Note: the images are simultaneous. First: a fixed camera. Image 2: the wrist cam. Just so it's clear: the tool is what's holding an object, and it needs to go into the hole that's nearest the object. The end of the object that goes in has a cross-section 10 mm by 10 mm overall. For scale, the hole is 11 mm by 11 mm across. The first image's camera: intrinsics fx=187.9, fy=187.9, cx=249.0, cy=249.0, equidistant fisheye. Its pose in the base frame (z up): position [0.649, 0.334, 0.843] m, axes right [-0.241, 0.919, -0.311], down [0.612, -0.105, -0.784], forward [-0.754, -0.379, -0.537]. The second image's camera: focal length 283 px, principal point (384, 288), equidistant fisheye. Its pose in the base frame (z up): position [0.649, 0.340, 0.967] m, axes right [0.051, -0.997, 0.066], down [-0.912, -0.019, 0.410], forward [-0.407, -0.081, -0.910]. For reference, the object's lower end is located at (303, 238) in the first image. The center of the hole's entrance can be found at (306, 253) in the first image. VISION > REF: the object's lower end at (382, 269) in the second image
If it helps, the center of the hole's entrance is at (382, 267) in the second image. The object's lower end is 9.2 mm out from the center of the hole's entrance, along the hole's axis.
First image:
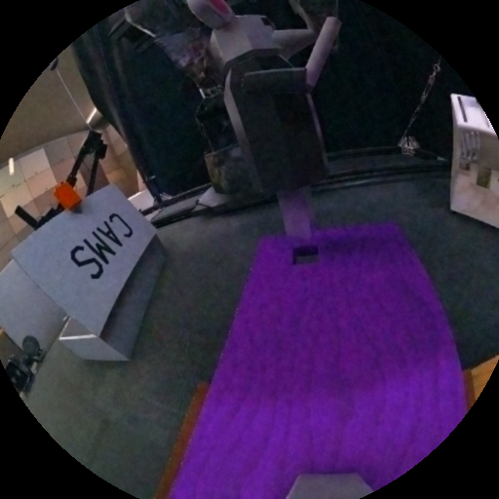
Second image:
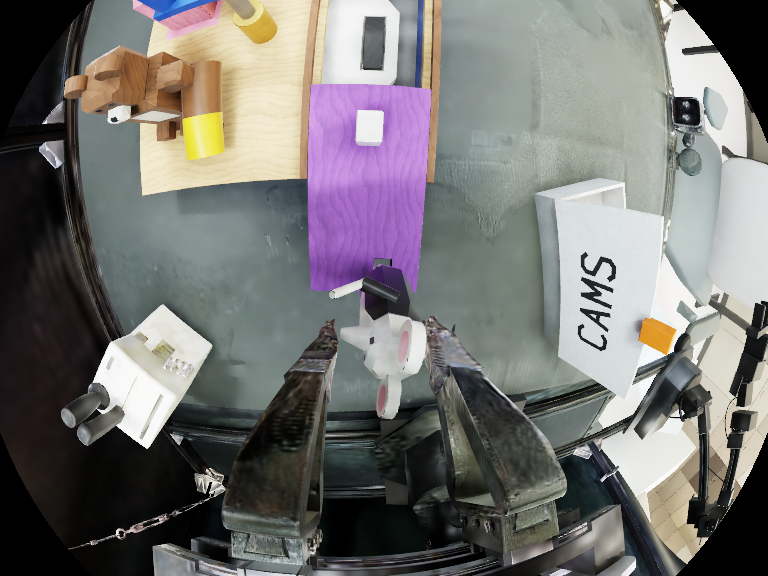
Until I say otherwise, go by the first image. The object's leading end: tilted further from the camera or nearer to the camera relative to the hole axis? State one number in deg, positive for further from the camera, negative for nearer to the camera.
-3.8

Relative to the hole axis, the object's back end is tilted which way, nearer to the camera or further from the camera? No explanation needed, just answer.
further

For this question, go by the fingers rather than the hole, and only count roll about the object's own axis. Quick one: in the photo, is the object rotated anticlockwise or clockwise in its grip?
It's rotated clockwise in its grip.

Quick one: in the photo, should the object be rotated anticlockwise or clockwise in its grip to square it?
It should be rotated anticlockwise in its grip.

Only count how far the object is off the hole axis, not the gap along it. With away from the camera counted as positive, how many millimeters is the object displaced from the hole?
-1.5 mm

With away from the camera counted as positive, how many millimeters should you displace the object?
1.5 mm

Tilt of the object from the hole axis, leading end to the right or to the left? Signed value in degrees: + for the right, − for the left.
-0.6

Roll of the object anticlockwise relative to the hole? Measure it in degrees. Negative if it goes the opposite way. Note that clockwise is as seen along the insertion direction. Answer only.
-12.2

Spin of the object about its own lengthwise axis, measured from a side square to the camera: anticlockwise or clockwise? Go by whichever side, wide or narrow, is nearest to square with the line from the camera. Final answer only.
clockwise
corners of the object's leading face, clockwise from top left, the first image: (296, 233), (315, 233), (311, 243), (291, 243)
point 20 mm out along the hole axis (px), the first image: (298, 212)
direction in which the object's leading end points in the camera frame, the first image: [0.29, 0.82, 0.49]
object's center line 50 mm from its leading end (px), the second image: (388, 313)
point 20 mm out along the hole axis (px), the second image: (384, 278)
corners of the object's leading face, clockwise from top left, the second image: (378, 262), (390, 265), (387, 276), (374, 274)
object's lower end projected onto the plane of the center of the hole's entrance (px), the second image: (381, 265)
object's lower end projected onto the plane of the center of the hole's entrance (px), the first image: (307, 255)

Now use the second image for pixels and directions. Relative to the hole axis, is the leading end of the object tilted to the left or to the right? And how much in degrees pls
right, 1.0 degrees

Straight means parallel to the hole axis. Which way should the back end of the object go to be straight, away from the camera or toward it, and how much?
Toward the camera, 3.7 degrees.

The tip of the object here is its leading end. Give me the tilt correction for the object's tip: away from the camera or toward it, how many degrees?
Away from the camera, 3.7°
